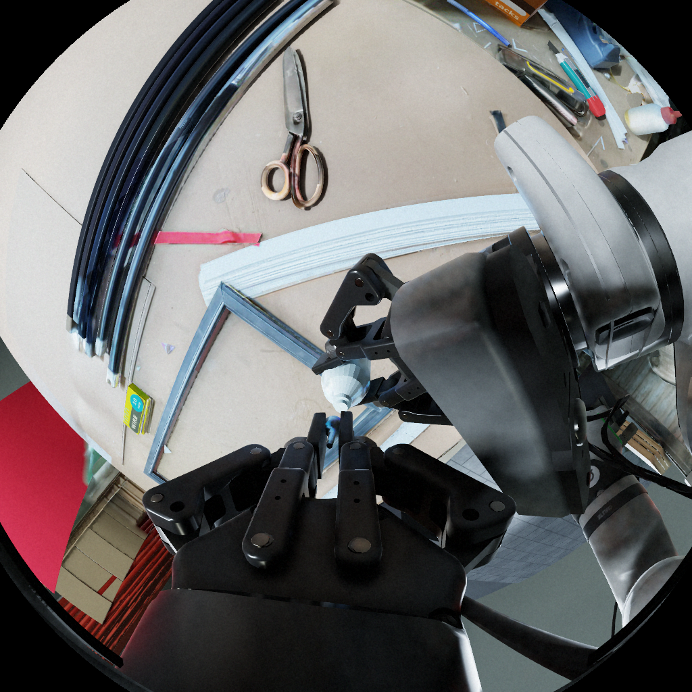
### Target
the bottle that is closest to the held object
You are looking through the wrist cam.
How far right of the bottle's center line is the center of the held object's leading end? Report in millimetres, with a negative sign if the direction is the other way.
-3.2

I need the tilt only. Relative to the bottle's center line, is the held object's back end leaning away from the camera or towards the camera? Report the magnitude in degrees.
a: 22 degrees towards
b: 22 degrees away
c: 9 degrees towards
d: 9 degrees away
a

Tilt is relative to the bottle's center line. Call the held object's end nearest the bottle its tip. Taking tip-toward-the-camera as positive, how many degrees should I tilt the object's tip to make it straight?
22 degrees

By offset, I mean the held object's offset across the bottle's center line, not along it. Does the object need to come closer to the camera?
No.

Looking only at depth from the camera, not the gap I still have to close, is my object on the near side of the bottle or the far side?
It's on the near side.

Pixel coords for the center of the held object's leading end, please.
(333, 425)

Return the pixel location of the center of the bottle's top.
(341, 407)

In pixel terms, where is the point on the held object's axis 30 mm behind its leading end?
(328, 443)

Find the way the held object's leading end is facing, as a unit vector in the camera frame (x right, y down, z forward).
[0.04, -0.02, 1.00]

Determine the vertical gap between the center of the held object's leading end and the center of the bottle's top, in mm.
28.2 mm

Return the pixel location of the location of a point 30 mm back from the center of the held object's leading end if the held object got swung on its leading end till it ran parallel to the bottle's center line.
(328, 462)

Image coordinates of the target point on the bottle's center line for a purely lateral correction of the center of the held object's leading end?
(337, 434)

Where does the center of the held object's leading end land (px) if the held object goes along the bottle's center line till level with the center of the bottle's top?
(337, 399)
